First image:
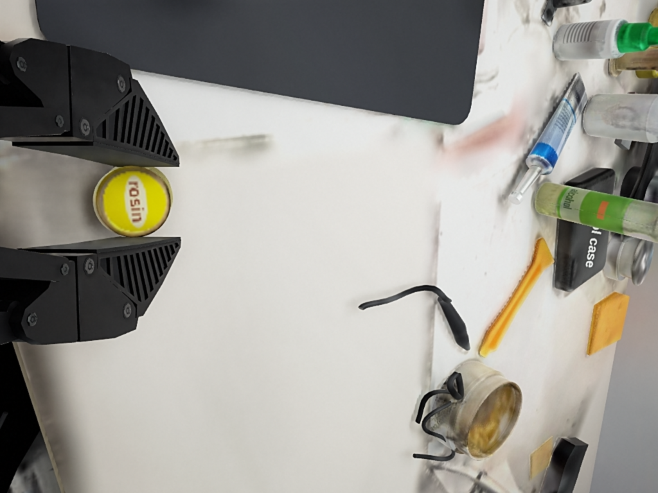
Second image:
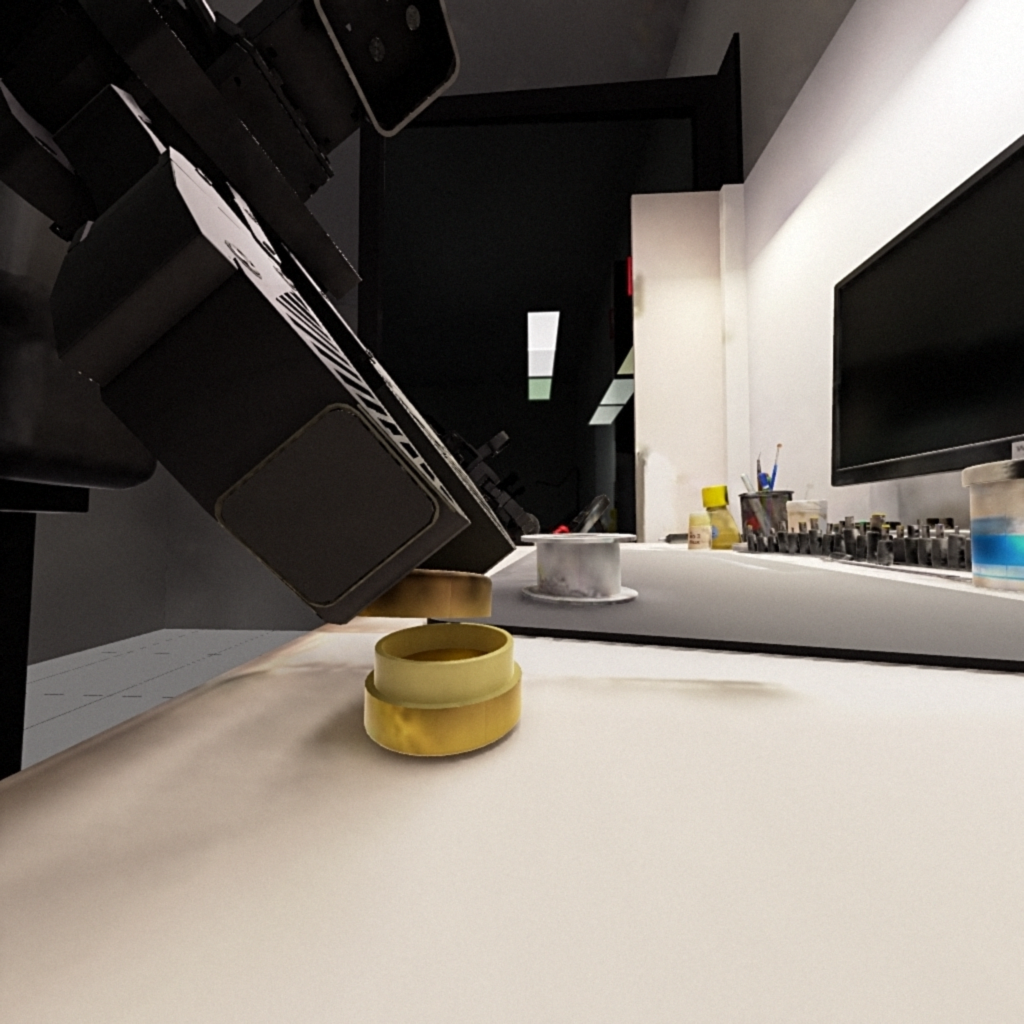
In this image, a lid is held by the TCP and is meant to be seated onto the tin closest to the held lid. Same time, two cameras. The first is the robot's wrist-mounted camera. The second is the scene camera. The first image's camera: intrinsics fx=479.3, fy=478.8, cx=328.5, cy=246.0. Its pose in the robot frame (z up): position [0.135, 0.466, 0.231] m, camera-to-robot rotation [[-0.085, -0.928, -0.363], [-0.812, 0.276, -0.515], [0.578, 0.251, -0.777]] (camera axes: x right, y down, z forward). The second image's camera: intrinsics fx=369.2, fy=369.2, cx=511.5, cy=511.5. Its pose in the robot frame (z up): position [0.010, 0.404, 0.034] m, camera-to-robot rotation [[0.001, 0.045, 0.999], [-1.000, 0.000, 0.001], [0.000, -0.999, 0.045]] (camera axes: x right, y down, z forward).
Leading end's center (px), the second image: (416, 614)
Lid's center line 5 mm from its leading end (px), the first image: (133, 201)
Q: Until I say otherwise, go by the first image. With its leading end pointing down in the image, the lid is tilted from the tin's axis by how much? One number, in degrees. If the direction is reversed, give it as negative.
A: 11
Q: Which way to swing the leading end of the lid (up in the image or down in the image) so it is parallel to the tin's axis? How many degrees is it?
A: 11° up
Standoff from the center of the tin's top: 5 mm
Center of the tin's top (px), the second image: (446, 639)
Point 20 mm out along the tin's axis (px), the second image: (447, 538)
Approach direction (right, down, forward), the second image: [0.00, 1.00, -0.04]
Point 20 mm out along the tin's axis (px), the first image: (156, 206)
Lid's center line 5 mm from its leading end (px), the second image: (418, 589)
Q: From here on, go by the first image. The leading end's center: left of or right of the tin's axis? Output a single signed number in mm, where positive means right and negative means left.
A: -6
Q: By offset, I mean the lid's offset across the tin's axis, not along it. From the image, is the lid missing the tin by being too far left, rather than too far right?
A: Yes
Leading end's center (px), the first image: (131, 202)
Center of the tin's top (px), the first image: (143, 198)
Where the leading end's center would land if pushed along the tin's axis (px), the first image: (128, 200)
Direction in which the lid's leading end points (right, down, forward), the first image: [-0.57, -0.06, 0.82]
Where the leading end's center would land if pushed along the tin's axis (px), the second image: (416, 638)
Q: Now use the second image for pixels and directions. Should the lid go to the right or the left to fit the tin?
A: It should go to the right.
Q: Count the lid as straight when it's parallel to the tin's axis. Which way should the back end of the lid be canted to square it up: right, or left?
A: It should be canted left.
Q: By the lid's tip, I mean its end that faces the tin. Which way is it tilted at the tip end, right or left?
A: left
